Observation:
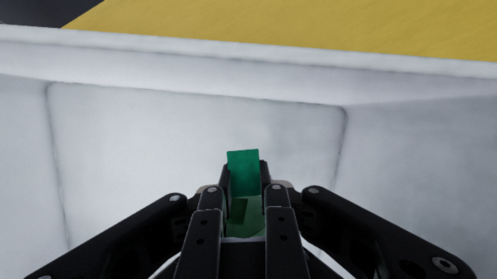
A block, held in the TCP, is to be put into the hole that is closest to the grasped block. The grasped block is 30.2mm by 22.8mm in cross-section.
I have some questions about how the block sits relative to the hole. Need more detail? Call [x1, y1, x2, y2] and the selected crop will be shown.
[180, 120, 310, 250]
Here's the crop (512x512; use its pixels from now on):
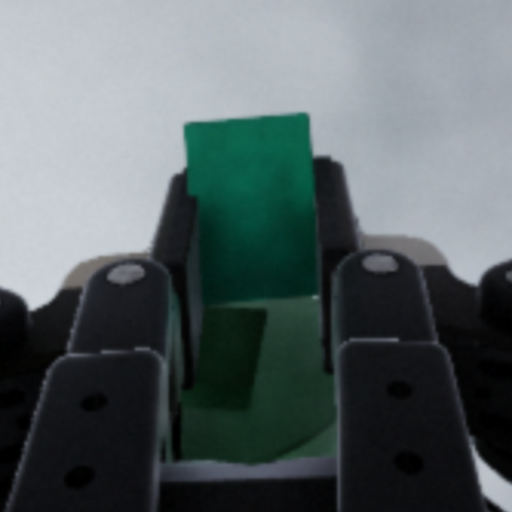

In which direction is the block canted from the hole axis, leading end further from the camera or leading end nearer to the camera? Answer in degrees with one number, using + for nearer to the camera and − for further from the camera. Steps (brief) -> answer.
If it were straight, the block would be seen about 62° from end-on
It's seen about 78° from end-on
Its rear end leans 78 - 62 = 16° further from the camera, so its leading end points nearer to the camera
Answer: +16

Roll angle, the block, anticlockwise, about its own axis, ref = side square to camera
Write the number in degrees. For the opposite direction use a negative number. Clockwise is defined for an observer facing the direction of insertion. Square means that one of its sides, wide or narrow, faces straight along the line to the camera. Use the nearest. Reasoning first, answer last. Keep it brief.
Across its leading end, its midline runs from (205, 287) to (320, 277)
Square to the camera, that would run from (205, 288) to (320, 277)
So it's rolled about 2° clockwise
Answer: -2

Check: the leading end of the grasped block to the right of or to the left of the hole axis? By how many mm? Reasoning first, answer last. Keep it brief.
Leading end at (263, 282), hole at (193, 350)
Gap along the axis ≈ 11.2 mm
Pushed straight in, it lands at (263, 333)
Its miss has a component of 69.8 px to the right
Scale that way ≈ 5.1 px/mm
Offset = 69.8 / 5.1 = 13.7 mm
Answer: Right, 13.7 mm

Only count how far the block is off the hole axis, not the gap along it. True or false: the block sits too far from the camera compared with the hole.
True

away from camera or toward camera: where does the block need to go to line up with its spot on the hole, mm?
toward camera, 5.0 mm

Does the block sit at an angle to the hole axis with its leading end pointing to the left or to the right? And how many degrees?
Right, 4°

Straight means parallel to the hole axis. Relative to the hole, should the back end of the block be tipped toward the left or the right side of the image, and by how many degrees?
Toward the right side, 4 degrees

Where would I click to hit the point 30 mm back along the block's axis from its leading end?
(250, 131)

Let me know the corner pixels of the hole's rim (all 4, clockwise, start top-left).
(151, 303), (268, 309), (248, 411), (101, 401)

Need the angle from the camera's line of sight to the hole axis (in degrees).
57°

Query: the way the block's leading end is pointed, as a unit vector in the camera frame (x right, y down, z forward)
[0.09, 0.99, -0.07]
